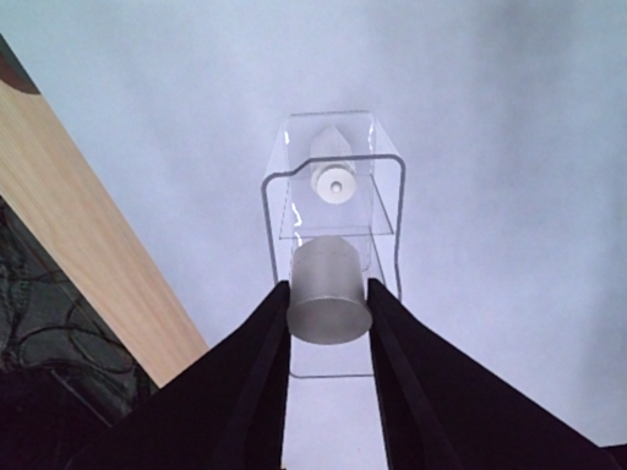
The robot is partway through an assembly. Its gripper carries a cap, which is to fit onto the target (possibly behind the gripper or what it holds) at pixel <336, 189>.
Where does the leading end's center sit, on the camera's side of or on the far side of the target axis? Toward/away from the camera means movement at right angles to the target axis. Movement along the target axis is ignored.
Far side
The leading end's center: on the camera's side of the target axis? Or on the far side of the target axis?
Far side
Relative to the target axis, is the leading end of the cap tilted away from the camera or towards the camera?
Towards
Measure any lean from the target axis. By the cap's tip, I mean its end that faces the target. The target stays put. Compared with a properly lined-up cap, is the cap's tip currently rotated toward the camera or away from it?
The tip is rotated 12.4° toward the camera.
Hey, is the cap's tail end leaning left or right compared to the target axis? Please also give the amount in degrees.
1.2 degrees left
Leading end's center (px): (326, 259)
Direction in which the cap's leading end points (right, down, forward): [0.00, -0.70, 0.72]
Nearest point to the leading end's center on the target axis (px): (344, 254)
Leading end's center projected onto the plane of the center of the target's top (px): (323, 193)
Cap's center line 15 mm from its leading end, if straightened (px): (327, 286)
